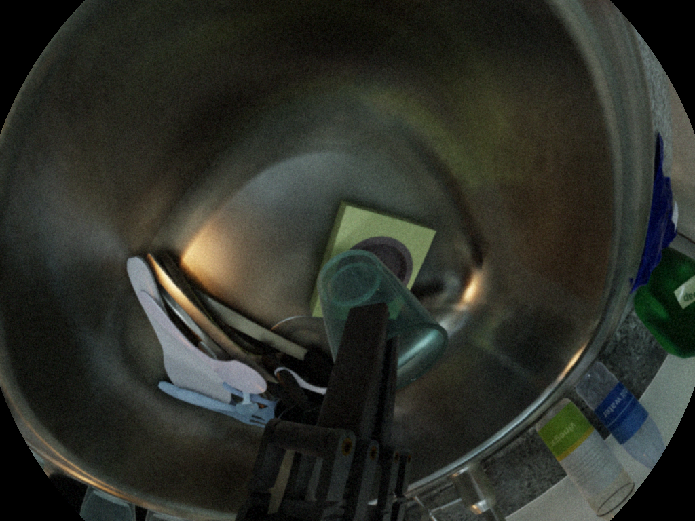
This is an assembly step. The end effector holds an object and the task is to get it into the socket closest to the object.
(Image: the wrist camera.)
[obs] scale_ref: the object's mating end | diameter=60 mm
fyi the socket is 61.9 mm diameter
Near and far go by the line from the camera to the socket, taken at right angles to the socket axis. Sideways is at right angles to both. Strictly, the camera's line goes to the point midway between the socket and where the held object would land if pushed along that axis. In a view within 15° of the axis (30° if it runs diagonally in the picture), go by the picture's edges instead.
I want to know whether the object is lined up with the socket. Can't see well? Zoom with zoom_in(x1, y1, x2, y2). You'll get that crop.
zoom_in(210, 200, 420, 410)
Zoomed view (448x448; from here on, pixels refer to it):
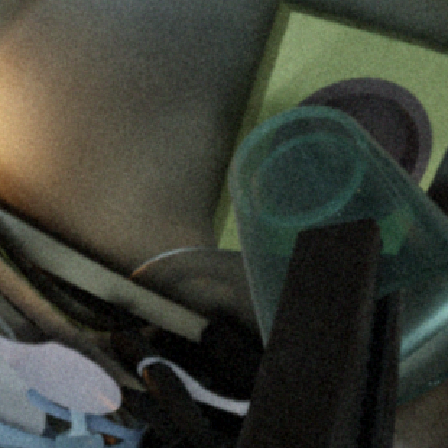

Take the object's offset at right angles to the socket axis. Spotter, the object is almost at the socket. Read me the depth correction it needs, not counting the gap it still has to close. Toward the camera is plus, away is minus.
-15.7 mm

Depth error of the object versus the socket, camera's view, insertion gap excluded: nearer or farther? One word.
nearer

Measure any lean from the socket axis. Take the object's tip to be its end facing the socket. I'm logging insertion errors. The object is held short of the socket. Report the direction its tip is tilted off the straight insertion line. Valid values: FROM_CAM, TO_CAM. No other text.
TO_CAM

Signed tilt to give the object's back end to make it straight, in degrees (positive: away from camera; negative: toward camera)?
-8°

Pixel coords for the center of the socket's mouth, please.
x=353, y=160

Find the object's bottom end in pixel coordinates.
x=299, y=166

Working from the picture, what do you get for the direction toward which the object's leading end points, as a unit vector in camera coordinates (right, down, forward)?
[-0.30, -0.54, 0.79]

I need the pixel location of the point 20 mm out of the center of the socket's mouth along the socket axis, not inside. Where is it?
x=370, y=186

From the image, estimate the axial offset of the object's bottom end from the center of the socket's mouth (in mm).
5.9 mm

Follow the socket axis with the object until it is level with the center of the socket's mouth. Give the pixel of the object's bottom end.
x=295, y=159

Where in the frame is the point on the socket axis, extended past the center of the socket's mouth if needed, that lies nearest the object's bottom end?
x=357, y=168
